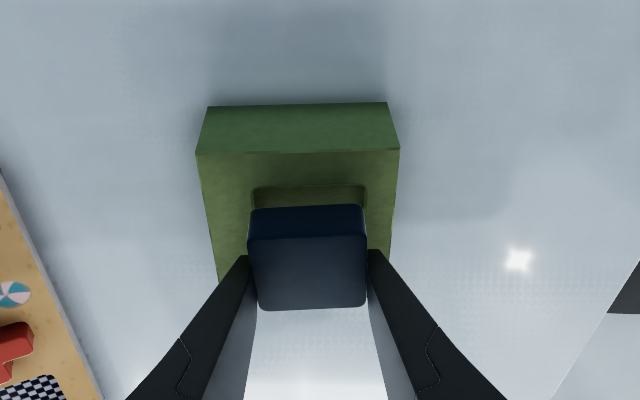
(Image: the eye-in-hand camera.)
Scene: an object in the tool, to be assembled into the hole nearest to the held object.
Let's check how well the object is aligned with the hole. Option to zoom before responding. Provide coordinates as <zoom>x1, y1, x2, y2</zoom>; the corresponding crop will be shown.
<zoom>210, 120, 400, 310</zoom>
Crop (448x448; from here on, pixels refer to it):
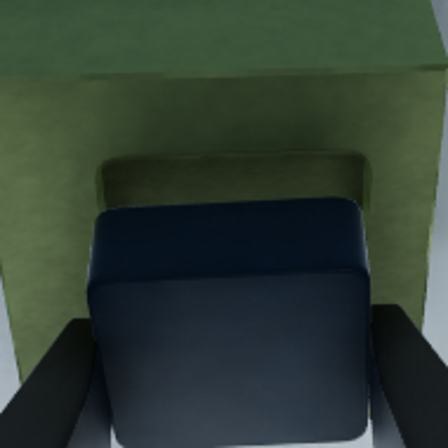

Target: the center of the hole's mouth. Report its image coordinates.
(236, 259)

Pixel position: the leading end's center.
(234, 293)

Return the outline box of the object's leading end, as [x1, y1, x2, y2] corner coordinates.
[89, 192, 362, 382]

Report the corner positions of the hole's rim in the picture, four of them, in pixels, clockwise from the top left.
(92, 157), (373, 149), (361, 348), (114, 357)

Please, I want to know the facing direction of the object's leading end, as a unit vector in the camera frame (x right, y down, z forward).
[-0.02, -0.66, 0.75]

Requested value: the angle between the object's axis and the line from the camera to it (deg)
46°

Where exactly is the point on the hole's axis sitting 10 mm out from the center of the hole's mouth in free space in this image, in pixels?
(238, 313)

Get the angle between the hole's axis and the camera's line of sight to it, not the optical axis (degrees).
41°

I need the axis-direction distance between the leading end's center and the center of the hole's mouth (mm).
6.1 mm

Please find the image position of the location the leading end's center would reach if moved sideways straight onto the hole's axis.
(237, 291)

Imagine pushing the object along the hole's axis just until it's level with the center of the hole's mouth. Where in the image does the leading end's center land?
(233, 261)

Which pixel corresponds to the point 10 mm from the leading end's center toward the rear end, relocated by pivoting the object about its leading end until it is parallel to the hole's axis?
(236, 351)

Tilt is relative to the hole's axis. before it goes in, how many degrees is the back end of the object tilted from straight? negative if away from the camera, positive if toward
-4°

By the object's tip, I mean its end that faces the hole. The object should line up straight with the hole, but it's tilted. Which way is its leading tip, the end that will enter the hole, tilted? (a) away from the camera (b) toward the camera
b

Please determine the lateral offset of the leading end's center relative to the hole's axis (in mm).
0.5 mm
